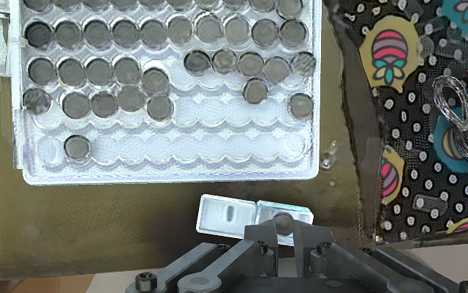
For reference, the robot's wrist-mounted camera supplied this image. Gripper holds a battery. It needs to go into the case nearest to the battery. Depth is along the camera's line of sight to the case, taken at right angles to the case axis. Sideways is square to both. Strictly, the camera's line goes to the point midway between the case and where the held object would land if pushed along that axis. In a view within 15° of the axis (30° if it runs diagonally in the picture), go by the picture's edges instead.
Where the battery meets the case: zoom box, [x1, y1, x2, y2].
[230, 160, 340, 270]
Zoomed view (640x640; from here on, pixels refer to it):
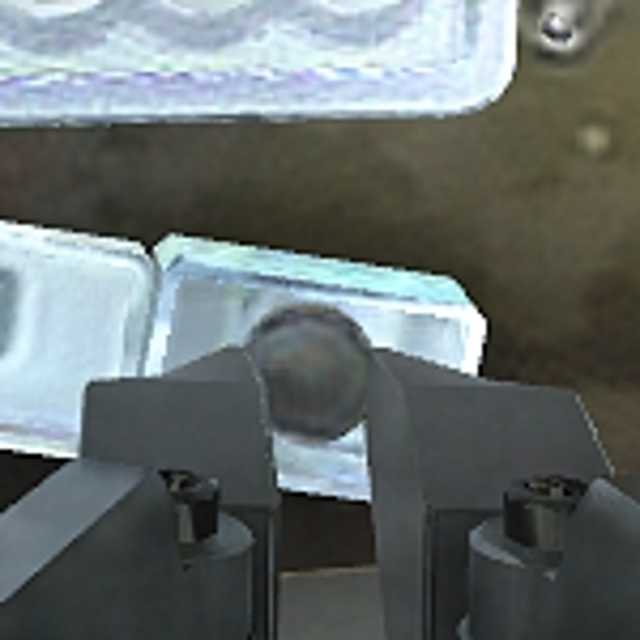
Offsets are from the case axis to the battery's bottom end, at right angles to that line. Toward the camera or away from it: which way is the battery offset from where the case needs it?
Toward
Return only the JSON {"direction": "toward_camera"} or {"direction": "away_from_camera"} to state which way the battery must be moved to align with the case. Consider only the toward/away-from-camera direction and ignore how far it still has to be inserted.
{"direction": "away_from_camera"}
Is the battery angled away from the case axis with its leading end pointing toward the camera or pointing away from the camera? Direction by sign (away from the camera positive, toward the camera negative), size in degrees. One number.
8
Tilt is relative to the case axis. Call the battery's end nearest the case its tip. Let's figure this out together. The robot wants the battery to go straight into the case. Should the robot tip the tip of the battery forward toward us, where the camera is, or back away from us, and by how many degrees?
Forward toward us, 8 degrees.
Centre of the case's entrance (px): [308, 387]
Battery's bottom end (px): [306, 368]
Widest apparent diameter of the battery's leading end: 141 px
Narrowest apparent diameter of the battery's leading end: 137 px
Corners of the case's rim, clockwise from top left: [178, 275], [471, 320], [435, 496], [145, 453]
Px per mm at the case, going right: 12.1
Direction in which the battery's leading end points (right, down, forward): [0.05, -0.05, 1.00]
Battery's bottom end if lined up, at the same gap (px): [311, 394]
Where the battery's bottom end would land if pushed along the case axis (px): [302, 361]
